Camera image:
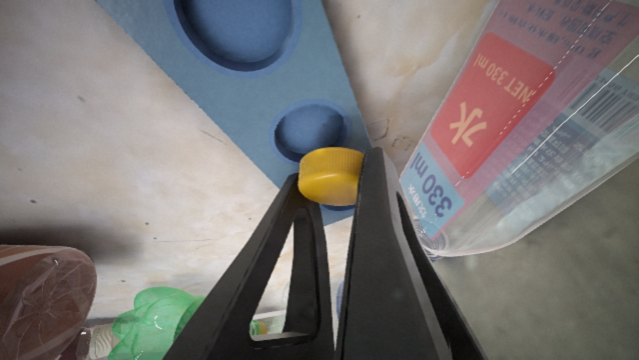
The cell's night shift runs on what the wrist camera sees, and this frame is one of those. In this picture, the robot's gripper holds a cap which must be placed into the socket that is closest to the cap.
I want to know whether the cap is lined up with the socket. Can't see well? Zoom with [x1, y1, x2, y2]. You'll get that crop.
[240, 40, 430, 230]
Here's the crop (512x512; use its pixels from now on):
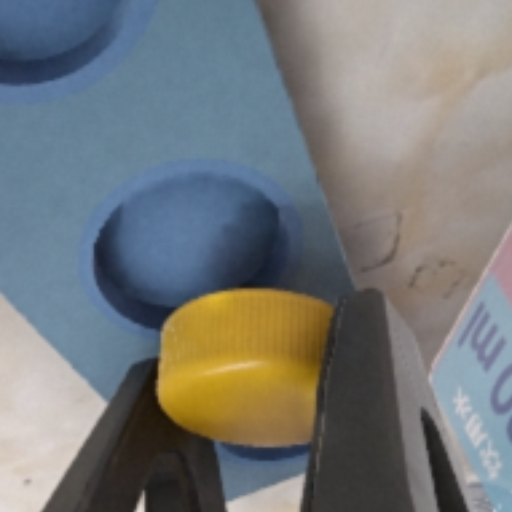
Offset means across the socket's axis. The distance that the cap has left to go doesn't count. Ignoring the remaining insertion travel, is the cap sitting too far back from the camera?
Yes.
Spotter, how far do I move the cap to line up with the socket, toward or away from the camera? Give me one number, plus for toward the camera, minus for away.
+6 mm
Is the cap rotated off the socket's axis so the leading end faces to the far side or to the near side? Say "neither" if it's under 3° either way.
Near side
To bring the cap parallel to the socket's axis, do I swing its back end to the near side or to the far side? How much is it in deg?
12° to the near side
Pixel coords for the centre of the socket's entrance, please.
(192,261)
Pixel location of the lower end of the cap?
(260,344)
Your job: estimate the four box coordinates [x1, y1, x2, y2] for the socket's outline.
[92, 173, 288, 332]
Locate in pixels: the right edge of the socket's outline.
(288,234)
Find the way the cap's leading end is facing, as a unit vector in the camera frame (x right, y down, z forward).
[0.08, -0.89, 0.44]
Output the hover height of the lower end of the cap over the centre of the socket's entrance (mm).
16
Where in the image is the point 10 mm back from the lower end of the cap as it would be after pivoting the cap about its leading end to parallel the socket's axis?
(276,395)
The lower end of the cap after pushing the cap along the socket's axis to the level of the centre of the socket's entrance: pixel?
(240,276)
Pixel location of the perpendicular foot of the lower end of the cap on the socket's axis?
(209,331)
